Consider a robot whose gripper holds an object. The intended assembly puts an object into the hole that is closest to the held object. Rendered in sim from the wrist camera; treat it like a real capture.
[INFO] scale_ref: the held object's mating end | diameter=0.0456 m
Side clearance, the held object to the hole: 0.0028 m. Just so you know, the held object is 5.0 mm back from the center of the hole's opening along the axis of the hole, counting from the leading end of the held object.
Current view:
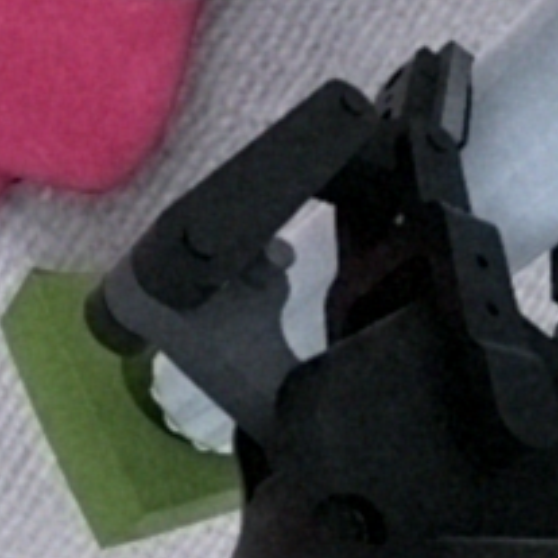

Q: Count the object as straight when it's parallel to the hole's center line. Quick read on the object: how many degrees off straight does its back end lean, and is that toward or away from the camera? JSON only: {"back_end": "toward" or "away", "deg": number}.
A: {"back_end": "toward", "deg": 9}

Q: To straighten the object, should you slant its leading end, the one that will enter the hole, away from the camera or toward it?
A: toward

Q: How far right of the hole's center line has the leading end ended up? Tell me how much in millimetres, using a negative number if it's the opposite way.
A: 8

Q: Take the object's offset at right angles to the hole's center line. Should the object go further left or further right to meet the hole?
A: left

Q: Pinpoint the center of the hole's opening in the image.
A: x=188, y=383

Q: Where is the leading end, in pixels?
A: x=211, y=394

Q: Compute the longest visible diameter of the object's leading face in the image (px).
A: 132 px

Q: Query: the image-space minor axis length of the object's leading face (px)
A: 101 px

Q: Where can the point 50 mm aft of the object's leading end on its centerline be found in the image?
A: x=289, y=336

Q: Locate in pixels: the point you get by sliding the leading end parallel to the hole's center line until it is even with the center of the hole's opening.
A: x=204, y=400
